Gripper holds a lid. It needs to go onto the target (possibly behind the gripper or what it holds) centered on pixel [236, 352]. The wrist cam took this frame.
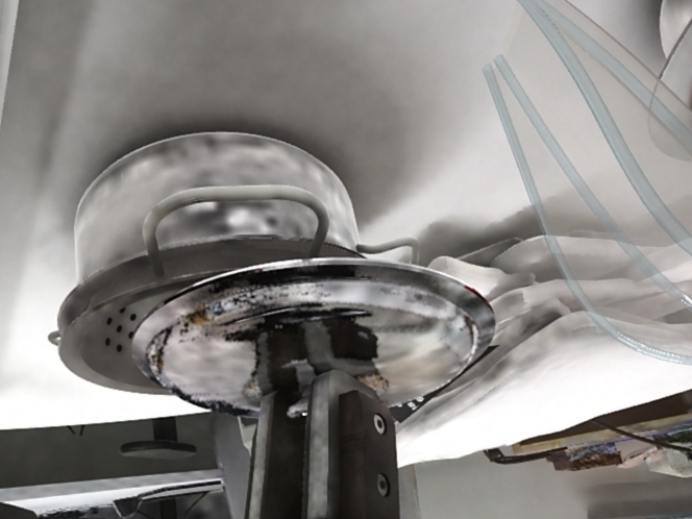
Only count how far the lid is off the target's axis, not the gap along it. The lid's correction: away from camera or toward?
Away from the camera.
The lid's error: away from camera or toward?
Toward the camera.
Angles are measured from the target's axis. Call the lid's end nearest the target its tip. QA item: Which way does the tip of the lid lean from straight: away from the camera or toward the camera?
The tip leans 5° away from the camera.
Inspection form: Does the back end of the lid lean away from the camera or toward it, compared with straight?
The back end leans 5° toward the camera.
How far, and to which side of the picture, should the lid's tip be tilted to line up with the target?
6° to the left
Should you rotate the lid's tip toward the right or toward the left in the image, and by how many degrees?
Toward the left, 6°
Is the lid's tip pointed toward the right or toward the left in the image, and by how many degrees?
Toward the right, 6°
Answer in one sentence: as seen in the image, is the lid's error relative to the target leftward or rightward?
Its error is rightward.
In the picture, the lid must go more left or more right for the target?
More left
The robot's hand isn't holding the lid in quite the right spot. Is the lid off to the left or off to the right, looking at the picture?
It's off to the right.
